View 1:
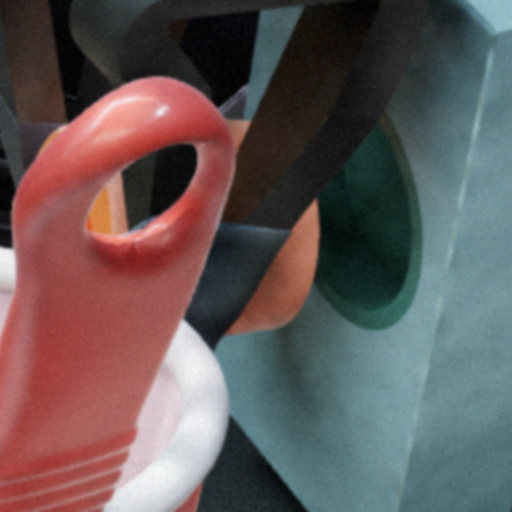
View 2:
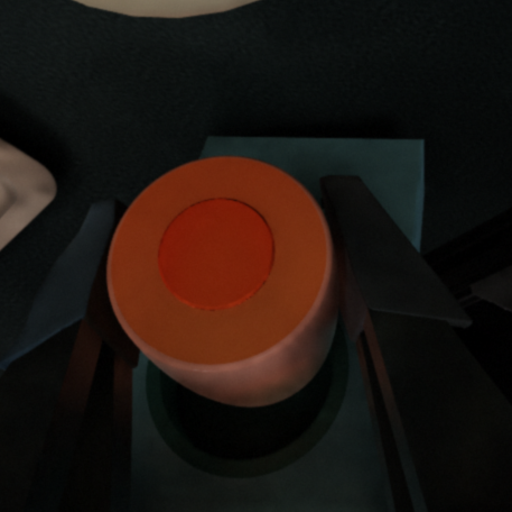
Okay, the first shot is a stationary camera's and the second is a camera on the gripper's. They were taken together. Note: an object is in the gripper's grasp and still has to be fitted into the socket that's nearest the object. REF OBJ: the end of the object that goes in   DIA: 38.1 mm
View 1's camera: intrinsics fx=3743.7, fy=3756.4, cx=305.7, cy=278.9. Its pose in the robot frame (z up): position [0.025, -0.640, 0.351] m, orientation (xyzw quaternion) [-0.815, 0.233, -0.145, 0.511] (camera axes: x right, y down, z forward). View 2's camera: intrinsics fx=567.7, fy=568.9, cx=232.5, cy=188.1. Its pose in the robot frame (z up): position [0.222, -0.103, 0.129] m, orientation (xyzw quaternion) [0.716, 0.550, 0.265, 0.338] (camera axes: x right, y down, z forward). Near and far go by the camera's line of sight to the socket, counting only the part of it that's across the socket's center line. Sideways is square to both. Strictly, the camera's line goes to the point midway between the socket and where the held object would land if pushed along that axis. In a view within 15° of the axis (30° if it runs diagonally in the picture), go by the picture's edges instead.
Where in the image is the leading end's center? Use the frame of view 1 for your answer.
[271, 225]

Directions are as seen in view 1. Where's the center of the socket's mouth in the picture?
[347, 196]

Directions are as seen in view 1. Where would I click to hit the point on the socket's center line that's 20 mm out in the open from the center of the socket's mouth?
[249, 222]

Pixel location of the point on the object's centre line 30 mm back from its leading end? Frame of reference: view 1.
[118, 230]

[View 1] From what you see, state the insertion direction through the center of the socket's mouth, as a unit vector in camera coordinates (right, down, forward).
[0.85, -0.23, 0.47]

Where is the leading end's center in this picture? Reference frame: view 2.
[250, 319]

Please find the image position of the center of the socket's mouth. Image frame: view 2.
[243, 363]

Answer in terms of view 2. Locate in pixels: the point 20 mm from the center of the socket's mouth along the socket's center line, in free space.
[220, 326]

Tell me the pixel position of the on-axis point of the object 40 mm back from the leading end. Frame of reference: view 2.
[215, 251]

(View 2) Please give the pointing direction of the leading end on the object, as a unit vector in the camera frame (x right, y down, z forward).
[0.17, 0.47, 0.87]

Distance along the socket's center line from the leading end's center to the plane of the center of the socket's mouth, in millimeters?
12.7 mm

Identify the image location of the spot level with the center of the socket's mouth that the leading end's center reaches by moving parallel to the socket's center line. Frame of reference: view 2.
[263, 343]

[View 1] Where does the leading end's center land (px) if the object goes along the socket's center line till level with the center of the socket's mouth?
[332, 209]

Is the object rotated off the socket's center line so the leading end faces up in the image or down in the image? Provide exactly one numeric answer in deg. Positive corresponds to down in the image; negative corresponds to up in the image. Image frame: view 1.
12

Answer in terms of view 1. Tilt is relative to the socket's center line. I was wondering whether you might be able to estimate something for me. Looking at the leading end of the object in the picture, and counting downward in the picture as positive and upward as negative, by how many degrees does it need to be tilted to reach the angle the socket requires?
-12°

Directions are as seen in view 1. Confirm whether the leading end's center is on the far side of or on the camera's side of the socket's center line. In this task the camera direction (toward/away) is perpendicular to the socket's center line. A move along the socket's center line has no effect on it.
Far side

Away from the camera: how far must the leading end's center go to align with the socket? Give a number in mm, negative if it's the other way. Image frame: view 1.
-6.3
